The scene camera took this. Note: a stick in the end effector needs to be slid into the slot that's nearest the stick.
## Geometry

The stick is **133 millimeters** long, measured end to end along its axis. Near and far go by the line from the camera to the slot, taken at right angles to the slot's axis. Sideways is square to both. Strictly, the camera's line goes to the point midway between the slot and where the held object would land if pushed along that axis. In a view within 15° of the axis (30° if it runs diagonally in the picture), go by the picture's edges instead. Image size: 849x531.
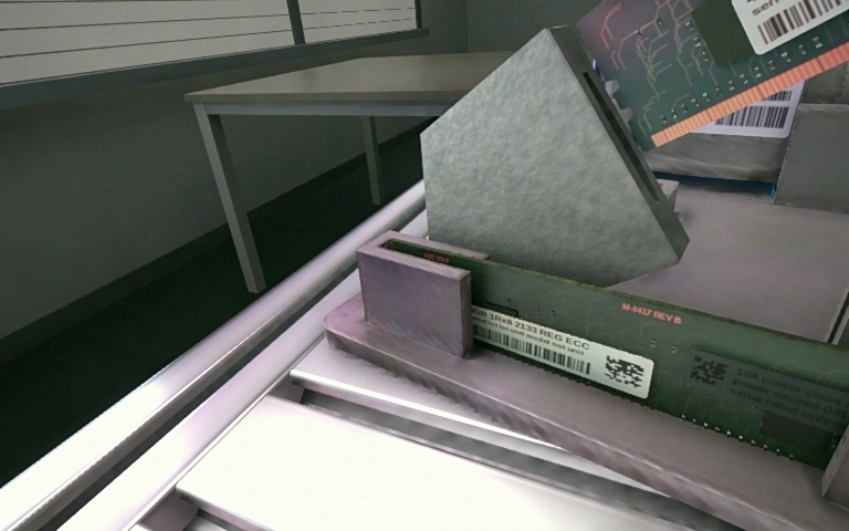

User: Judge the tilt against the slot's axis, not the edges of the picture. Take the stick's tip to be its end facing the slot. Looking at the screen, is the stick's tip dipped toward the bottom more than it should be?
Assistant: No
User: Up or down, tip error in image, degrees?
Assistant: Up 2°
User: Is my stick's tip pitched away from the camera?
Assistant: Yes.
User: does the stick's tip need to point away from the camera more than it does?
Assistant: no
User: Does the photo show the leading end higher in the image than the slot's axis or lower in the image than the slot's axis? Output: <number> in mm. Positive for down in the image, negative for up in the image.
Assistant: -10
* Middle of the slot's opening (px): [622, 138]
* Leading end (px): [611, 88]
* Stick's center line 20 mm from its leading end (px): [709, 28]
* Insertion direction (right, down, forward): [-0.62, 0.32, 0.71]
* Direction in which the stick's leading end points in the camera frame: [-0.55, 0.23, 0.81]
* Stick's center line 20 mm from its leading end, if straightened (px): [711, 22]
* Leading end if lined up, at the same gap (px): [635, 130]
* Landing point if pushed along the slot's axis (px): [598, 96]
